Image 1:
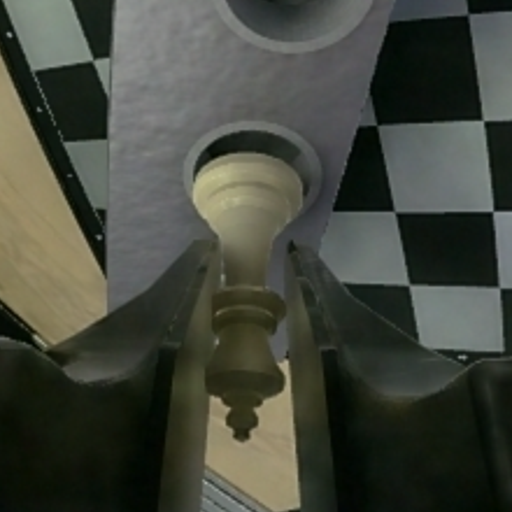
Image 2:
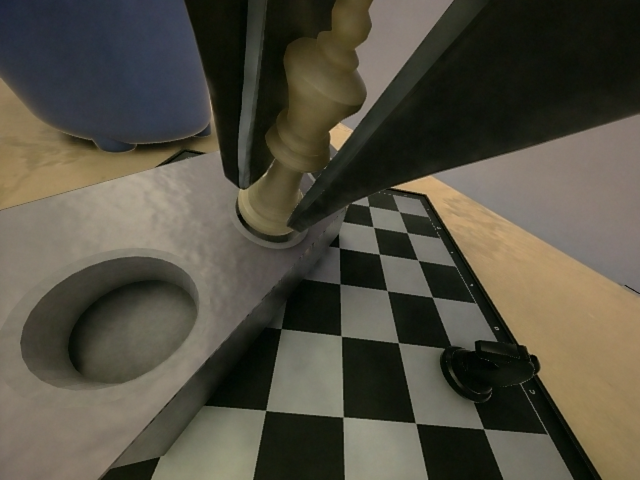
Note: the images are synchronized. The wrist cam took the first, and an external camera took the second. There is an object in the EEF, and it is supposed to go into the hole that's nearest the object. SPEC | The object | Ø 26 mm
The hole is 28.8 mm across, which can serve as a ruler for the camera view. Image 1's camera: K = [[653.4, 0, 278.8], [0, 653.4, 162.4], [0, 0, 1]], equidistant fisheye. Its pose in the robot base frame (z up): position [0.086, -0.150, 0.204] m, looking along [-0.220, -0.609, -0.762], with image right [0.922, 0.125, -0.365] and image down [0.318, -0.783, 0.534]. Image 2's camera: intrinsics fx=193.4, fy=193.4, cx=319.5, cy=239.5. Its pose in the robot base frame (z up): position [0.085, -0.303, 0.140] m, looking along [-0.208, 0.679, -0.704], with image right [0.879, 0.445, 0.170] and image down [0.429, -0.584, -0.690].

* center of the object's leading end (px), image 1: (248, 188)
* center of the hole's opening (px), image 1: (252, 178)
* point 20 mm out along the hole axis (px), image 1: (250, 236)
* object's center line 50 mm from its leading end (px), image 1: (242, 385)
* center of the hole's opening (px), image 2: (272, 212)
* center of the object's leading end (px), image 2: (272, 206)
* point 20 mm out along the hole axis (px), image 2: (290, 178)
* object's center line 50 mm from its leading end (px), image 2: (330, 71)
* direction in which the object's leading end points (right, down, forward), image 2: [-0.42, 0.35, 0.84]
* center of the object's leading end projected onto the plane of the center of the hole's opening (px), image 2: (270, 211)
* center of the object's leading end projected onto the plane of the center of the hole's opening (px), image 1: (248, 179)
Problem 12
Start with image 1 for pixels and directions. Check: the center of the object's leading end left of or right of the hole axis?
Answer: left
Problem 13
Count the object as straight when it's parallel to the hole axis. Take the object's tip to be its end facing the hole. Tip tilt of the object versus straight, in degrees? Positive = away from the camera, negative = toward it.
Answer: -10°
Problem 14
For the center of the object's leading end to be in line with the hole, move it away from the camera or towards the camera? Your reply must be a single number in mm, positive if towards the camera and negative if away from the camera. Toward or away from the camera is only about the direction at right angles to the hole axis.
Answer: 0.3
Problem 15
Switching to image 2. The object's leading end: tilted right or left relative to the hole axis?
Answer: right
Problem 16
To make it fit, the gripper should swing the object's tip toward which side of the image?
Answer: Left
